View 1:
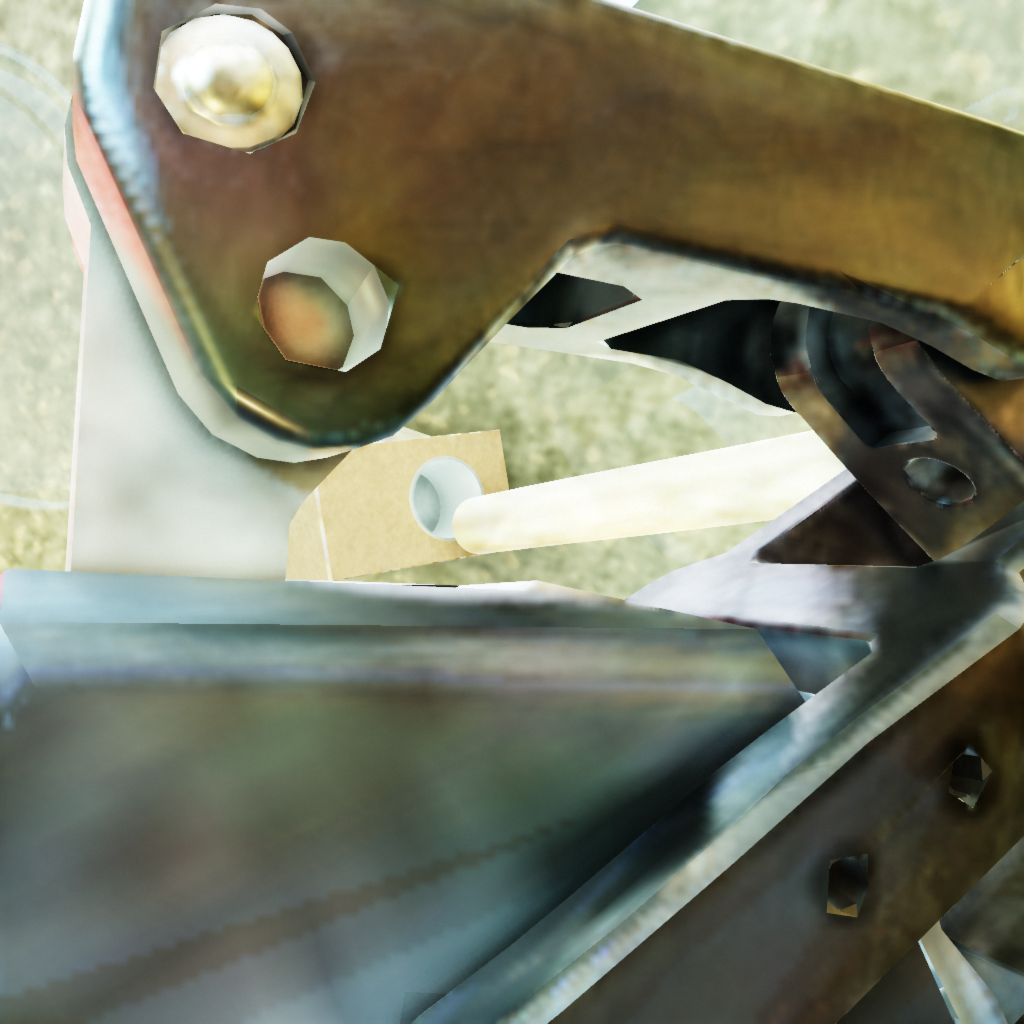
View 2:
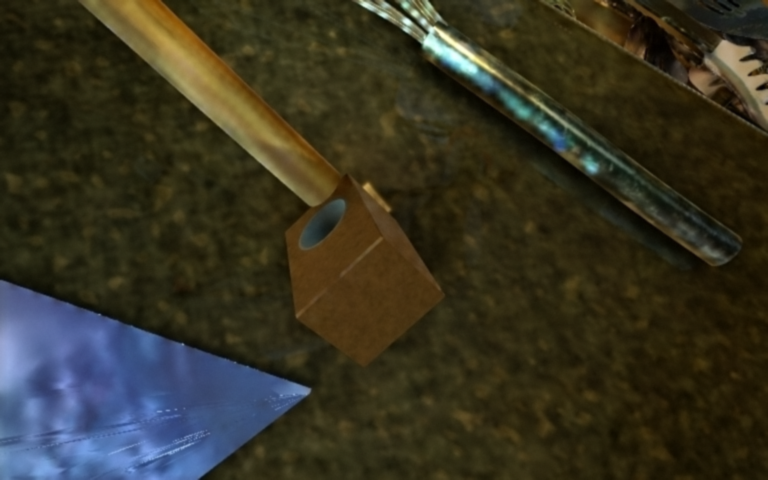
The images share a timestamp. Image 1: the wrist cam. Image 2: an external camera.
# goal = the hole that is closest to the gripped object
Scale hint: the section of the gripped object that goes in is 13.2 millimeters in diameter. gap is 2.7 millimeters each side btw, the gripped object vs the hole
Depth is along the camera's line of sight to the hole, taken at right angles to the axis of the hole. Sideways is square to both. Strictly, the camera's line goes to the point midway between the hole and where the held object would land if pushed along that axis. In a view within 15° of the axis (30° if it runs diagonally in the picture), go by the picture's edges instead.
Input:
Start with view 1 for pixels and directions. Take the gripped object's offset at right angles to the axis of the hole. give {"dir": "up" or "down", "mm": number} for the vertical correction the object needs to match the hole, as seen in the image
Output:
{"dir": "up", "mm": 7}
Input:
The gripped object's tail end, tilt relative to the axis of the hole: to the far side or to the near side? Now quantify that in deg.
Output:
1.5 degrees to the near side
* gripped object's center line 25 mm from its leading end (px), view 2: (262, 133)
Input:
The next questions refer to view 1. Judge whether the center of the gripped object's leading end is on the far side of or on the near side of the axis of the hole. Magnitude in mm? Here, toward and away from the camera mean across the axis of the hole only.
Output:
3 mm to the far side
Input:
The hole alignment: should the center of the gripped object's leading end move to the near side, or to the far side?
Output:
near side
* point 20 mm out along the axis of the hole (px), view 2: (271, 178)
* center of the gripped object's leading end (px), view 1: (474, 526)
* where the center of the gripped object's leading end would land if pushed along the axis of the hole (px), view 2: (338, 202)
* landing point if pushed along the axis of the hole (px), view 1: (463, 528)
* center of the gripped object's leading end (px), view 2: (327, 192)
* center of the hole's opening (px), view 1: (447, 498)
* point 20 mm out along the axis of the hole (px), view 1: (493, 488)
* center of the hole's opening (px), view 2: (322, 223)
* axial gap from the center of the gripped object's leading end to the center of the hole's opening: 5 mm
